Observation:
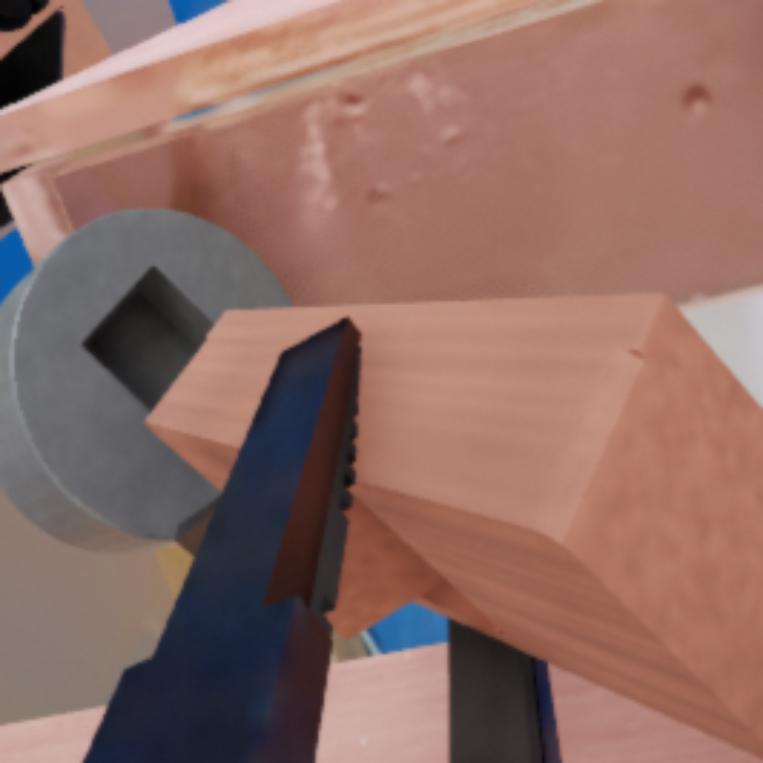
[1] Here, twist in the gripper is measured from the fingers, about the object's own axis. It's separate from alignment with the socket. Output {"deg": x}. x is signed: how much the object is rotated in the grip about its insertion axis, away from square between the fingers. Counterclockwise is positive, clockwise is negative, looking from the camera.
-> {"deg": 10}
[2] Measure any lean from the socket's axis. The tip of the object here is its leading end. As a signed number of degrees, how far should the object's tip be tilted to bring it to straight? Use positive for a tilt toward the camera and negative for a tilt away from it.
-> +12°
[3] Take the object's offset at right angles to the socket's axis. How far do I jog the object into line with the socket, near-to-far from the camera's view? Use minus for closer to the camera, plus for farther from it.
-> +11 mm
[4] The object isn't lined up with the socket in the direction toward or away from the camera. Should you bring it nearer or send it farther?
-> Farther
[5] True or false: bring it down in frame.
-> False
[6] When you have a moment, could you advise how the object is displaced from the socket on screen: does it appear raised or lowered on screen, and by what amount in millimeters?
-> Lowered, 20 mm
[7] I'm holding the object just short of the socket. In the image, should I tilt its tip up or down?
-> Down
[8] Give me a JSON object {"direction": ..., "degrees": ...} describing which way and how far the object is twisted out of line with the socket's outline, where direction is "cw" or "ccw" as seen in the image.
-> {"direction": "ccw", "degrees": 4}
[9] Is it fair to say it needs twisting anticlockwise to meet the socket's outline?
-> No
